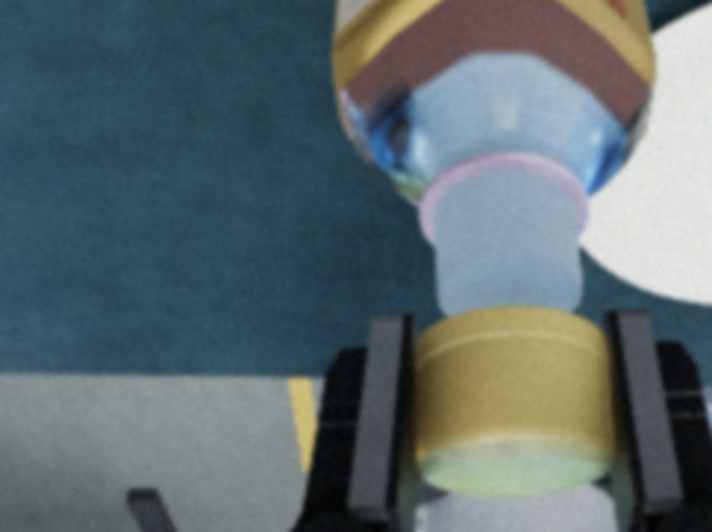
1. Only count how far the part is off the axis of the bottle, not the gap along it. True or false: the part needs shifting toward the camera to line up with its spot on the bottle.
False
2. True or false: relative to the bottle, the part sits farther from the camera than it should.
False
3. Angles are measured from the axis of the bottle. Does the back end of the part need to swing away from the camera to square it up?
No
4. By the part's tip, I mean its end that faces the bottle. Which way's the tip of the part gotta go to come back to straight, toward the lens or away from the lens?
Away
